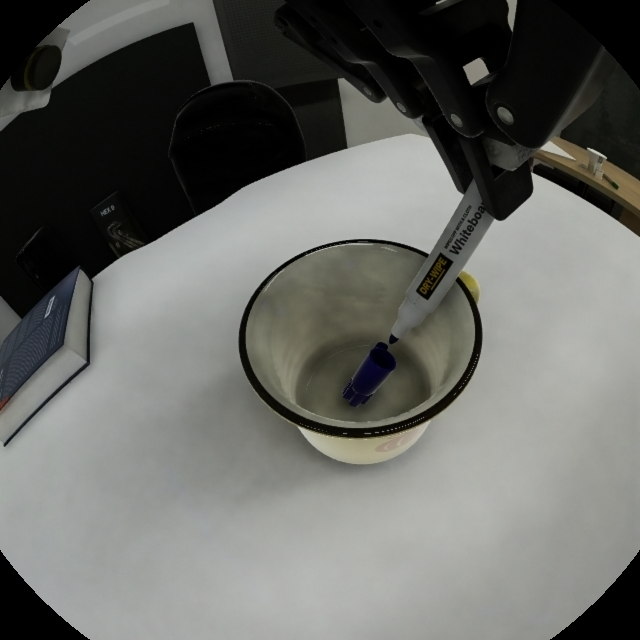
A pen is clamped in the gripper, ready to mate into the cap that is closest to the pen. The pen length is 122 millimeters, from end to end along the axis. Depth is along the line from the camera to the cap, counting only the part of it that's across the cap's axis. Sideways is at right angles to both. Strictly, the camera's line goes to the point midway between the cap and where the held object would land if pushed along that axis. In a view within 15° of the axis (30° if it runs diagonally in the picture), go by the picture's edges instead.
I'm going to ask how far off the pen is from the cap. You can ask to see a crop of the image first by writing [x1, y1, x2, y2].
[360, 300, 460, 400]
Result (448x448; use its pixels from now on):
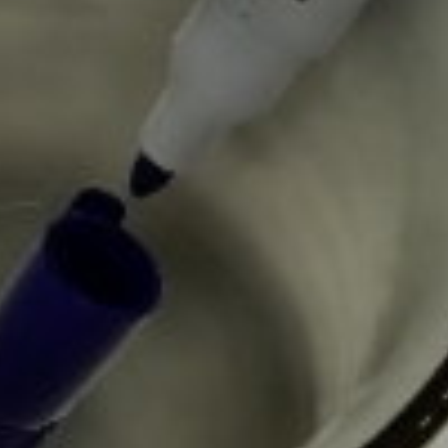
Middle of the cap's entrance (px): (104, 263)
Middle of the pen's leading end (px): (134, 194)
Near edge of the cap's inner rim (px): (81, 294)
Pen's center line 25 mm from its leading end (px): (251, 31)
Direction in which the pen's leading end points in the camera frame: [-0.33, 0.71, 0.62]
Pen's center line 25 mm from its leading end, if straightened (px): (249, 30)
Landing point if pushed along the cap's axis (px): (101, 240)

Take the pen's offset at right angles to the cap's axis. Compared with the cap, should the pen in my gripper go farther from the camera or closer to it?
It should go closer to the camera.

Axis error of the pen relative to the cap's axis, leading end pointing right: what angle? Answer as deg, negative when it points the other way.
-0.3
